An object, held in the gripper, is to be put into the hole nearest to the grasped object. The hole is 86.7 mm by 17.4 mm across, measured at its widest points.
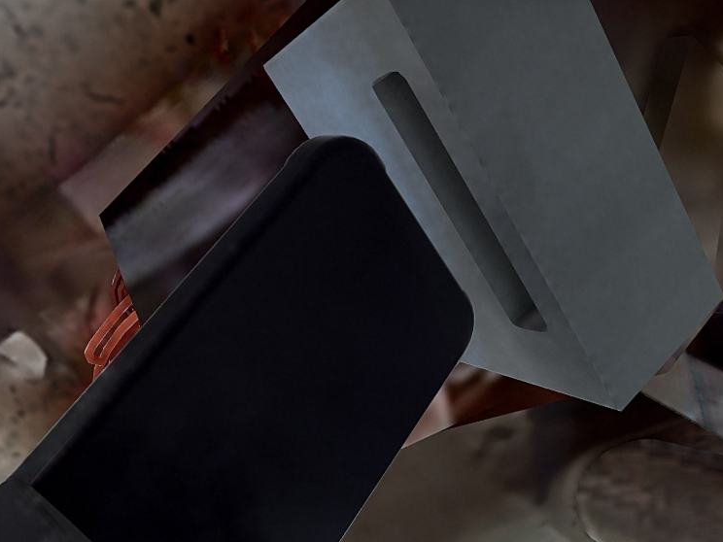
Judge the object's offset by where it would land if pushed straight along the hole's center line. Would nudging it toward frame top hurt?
Yes
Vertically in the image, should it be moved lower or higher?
Lower
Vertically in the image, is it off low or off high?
High
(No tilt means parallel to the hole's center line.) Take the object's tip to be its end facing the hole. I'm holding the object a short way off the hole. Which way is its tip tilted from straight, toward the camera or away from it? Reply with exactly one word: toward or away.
away
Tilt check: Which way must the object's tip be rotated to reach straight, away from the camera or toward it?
The tip must be rotated 2° toward the camera.
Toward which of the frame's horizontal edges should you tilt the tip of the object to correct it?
Toward the bottom edge
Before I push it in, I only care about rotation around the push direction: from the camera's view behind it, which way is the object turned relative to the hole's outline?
Clockwise
